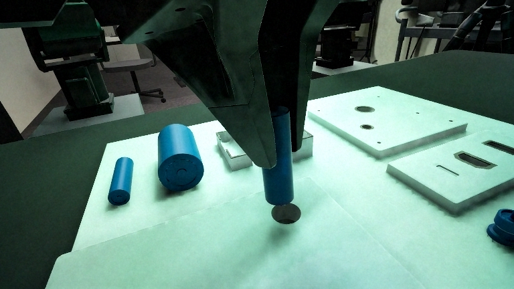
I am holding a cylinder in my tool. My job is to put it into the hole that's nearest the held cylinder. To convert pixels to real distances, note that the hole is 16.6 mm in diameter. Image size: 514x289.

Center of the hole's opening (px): [286, 212]
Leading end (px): [279, 196]
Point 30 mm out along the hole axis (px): [285, 169]
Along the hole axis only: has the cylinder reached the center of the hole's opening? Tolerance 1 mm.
No
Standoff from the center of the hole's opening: 13.0 mm
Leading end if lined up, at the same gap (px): [285, 195]
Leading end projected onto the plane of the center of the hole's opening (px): [280, 214]
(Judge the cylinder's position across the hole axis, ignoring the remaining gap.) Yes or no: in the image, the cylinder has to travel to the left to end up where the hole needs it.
No
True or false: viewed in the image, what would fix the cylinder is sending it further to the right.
True
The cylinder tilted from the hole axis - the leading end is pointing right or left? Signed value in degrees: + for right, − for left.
3
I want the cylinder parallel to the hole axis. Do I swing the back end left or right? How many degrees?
Right, 3 degrees
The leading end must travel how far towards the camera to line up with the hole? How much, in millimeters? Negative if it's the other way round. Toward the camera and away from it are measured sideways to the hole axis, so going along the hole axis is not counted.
-1.5
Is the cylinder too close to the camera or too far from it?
Too close
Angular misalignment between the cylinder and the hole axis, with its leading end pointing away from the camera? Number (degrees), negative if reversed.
-3
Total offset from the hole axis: 3.7 mm
